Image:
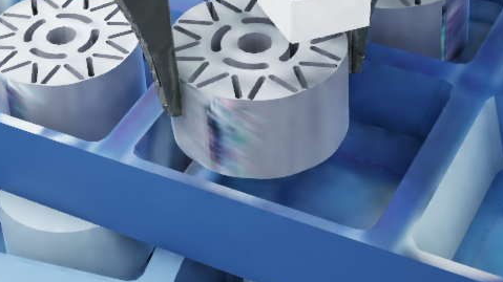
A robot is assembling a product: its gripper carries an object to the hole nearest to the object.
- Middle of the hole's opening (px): [294, 118]
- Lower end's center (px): [259, 119]
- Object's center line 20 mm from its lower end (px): [256, 82]
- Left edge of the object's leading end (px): [171, 121]
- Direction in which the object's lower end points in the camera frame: [0.12, 0.85, 0.52]
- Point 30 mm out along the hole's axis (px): [292, 63]
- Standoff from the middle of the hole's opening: 4 mm
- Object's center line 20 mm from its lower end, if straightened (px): [256, 82]
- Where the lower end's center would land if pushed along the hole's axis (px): [259, 126]
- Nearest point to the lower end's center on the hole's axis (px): [294, 111]
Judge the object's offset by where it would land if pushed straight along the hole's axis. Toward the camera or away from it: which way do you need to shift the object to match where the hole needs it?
Away
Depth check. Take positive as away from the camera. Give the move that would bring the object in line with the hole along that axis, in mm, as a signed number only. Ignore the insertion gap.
+4
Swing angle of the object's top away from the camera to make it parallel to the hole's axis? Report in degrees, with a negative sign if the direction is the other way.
0
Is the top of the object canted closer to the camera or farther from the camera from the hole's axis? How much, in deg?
0°
